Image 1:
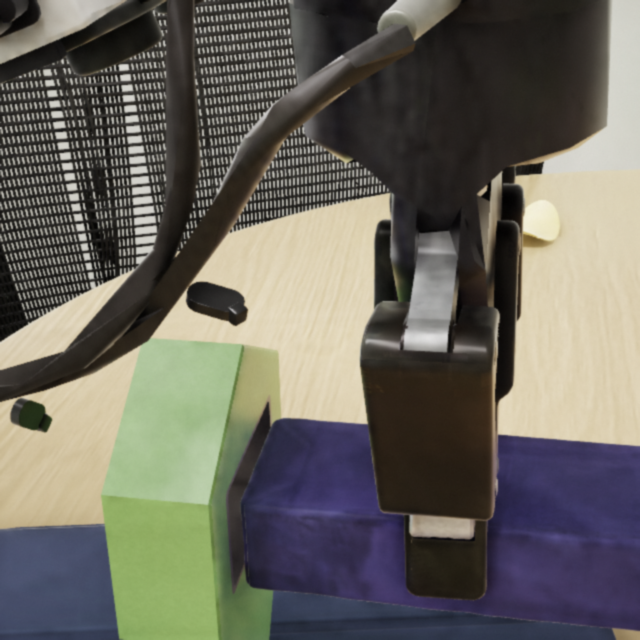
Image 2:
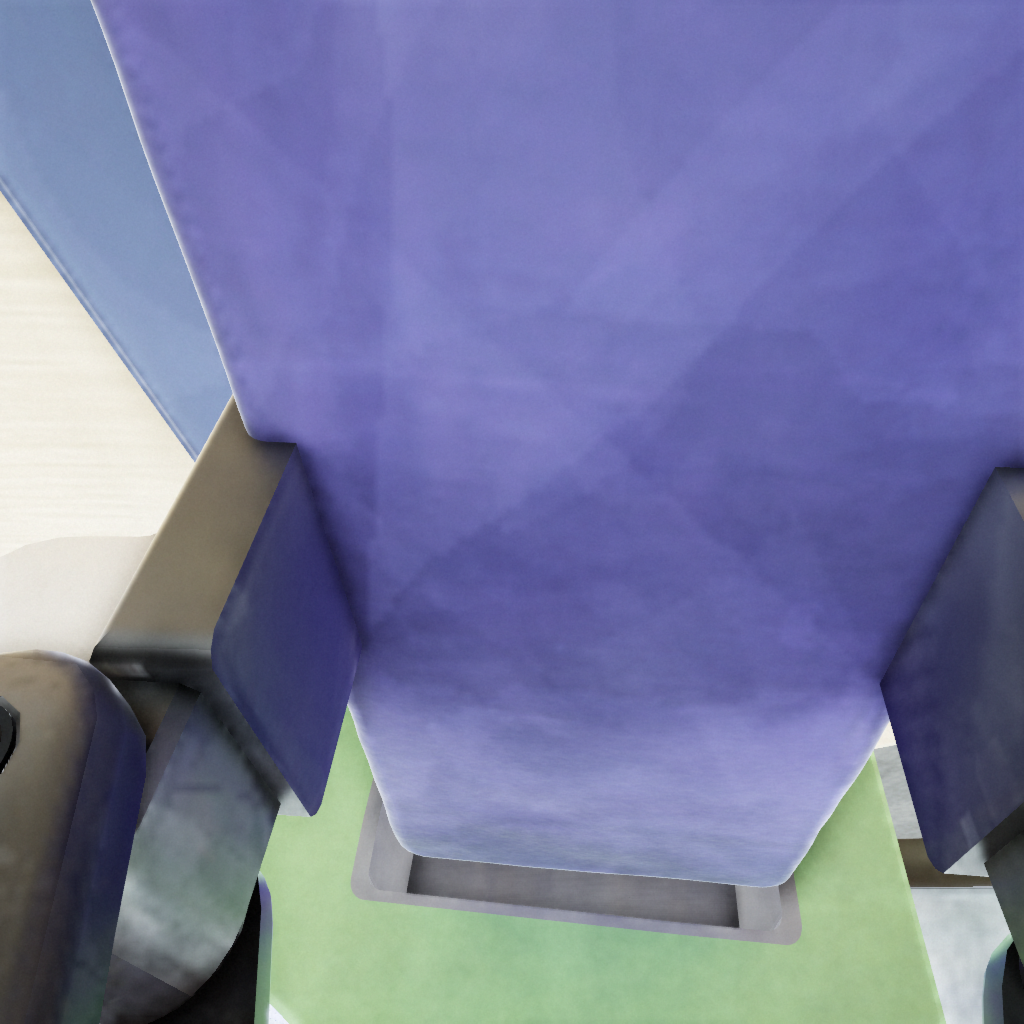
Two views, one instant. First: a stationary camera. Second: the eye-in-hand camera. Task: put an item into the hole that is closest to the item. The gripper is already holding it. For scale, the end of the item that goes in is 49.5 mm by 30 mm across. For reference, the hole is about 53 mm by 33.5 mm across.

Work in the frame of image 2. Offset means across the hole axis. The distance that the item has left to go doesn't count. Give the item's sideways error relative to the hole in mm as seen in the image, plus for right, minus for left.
+2 mm

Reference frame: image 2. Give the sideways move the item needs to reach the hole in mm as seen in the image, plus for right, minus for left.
-2 mm

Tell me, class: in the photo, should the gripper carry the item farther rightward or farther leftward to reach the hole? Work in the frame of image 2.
It should carry it farther leftward.

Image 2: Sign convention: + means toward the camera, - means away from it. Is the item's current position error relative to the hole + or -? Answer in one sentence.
The error is -.

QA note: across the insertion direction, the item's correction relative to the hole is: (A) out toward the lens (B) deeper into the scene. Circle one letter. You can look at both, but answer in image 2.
A

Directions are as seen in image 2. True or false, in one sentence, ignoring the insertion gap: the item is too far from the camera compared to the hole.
True, it is too far from the camera.
